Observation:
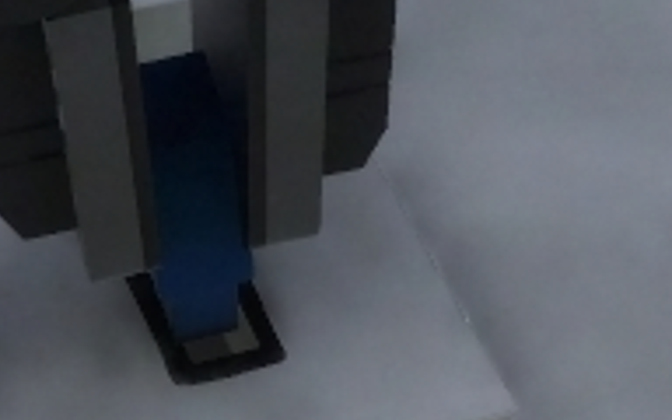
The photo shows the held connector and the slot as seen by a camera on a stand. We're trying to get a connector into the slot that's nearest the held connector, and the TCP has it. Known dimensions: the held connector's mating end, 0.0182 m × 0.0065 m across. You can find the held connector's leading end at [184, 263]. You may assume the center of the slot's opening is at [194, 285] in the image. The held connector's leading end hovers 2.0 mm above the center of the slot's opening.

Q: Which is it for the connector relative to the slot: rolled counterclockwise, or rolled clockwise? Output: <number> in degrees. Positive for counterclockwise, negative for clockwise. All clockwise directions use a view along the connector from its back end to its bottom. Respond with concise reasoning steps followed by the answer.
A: Across its bottom, its midline runs from [152, 270] to [215, 255]
Matched to the slot, that would run from [153, 273] to [214, 253]
So it's rolled about 6° clockwise
Answer: -6

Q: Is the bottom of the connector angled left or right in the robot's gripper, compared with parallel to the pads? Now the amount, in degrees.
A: 0 degrees

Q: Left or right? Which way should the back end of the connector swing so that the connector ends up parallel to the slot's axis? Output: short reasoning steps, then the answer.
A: Bottom at [184, 263]
20 mm back along its center line: [175, 140]
If it were straight, that would be at [196, 115]
The difference has a component of 18.8 px left
At about 10.85 px/mm, that's 18.8 / 10.85 = 1.7 mm
Its back end leans asin(1.7 / 20) = 5° that way, so its bottom points right
Answer: Right

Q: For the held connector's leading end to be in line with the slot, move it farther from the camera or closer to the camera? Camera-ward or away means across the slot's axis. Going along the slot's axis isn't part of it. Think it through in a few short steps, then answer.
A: Bottom at [184, 263], slot at [194, 285]
Gap along the axis ≈ 2.0 mm
Pushed straight in, it lands at [183, 276]
Its miss has a component of 7.4 px farther from the camera
Scale that way ≈ 7.37 px/mm
Offset = 7.4 / 7.37 = 1.0 mm
Answer: Closer

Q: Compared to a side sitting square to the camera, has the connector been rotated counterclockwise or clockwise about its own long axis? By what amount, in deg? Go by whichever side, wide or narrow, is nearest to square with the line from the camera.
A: 11 degrees counterclockwise

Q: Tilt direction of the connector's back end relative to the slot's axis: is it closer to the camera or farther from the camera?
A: Closer

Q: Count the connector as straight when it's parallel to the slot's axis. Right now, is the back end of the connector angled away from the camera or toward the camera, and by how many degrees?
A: Toward the camera, 9 degrees
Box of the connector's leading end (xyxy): [131, 184, 239, 345]
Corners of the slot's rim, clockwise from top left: [126, 226], [196, 210], [264, 346], [191, 364]
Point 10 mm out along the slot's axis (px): [200, 215]
